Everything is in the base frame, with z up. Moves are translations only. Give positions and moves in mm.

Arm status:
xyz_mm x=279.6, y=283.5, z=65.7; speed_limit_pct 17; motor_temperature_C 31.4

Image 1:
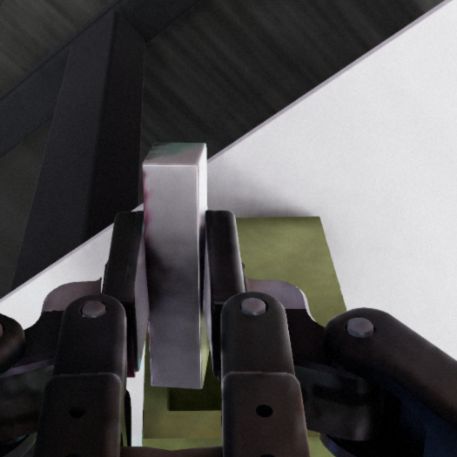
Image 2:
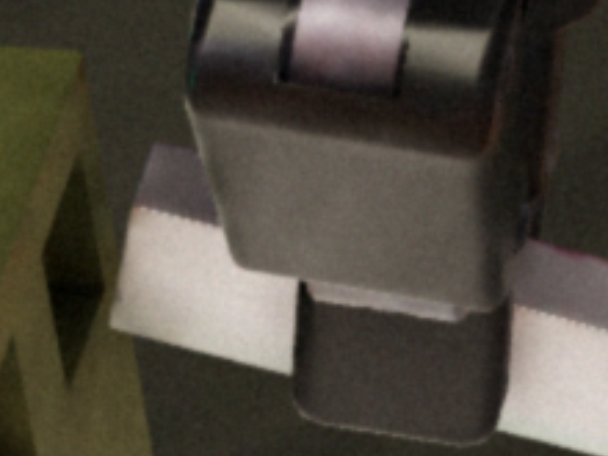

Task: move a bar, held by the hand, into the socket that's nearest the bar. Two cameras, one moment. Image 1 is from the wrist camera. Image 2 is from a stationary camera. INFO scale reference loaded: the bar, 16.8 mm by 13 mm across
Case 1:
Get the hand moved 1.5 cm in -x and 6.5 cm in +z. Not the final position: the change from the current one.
x=-15.0, y=0.0, z=65.0
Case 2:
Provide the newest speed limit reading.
17%
